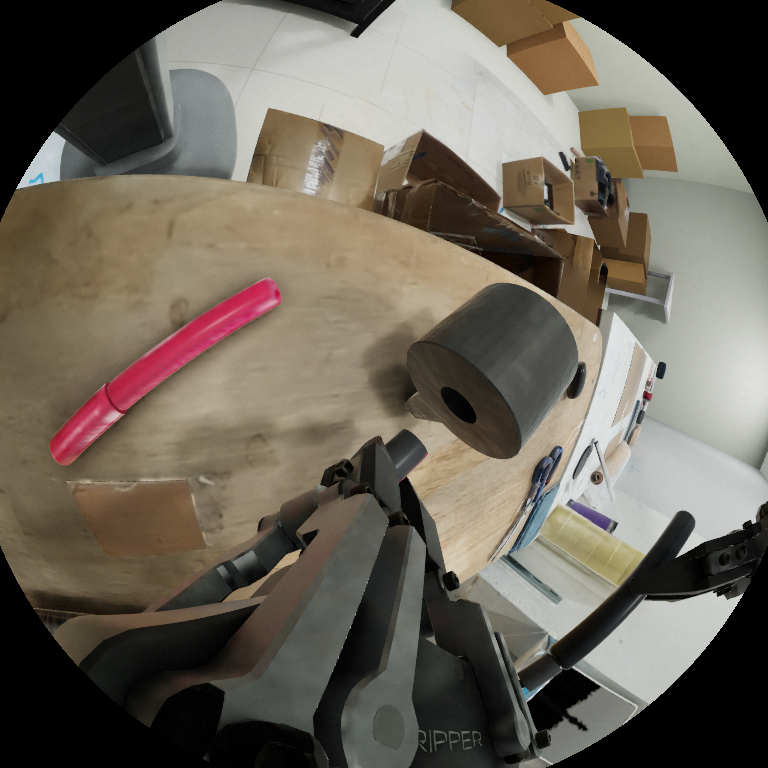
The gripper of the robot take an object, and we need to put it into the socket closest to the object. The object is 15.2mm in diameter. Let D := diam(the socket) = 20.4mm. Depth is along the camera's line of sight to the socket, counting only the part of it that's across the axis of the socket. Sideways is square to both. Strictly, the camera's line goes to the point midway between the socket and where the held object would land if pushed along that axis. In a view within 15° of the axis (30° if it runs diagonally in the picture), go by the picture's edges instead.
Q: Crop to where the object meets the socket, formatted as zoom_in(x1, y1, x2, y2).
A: zoom_in(370, 360, 510, 500)
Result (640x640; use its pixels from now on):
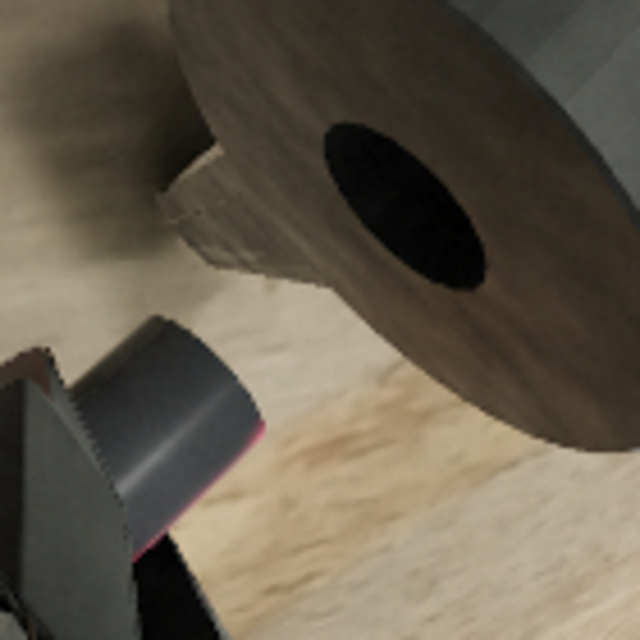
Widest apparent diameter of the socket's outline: 220 px
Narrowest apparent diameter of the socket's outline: 86 px
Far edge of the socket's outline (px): (373, 236)
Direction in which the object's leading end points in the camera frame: [0.73, -0.59, 0.36]
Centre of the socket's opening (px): (402, 208)
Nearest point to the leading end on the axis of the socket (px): (218, 383)
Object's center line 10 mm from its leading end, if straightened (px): (121, 453)

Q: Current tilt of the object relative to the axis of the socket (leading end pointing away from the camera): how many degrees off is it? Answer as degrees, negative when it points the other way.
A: +6

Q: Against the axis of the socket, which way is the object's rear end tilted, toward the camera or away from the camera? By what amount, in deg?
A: 6° toward
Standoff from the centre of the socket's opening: 24 mm
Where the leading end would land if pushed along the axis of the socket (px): (383, 209)
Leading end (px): (203, 379)

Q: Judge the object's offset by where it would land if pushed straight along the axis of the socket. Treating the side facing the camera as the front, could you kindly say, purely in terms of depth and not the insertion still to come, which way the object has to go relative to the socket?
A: Toward the front

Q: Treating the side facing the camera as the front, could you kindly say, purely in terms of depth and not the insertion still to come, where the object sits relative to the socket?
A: Behind it
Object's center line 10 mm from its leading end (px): (124, 452)
